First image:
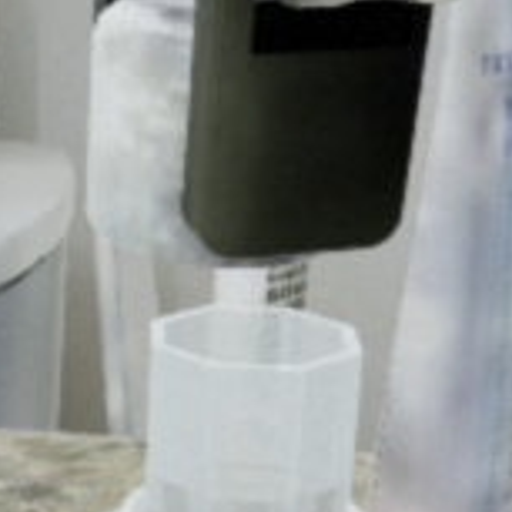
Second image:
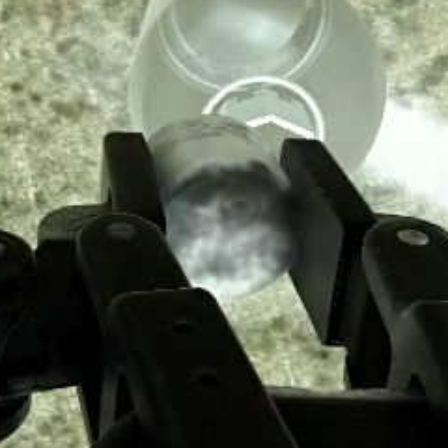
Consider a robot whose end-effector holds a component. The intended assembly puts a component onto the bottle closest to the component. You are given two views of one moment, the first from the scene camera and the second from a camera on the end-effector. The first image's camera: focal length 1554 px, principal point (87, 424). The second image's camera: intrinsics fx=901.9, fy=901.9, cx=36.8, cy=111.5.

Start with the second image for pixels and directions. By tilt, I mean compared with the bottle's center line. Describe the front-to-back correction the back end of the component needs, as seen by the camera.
Leaning toward the camera
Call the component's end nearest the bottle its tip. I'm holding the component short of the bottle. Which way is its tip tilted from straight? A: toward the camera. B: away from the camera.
A
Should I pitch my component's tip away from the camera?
Yes.
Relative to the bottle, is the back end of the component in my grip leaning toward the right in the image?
Yes
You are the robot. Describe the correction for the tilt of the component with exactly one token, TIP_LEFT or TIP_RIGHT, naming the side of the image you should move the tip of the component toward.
TIP_RIGHT
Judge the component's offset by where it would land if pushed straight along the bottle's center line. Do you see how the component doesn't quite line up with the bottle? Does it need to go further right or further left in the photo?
It needs to go further right.
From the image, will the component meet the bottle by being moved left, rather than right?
No
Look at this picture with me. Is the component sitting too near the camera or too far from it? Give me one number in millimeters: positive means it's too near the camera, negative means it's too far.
+2 mm
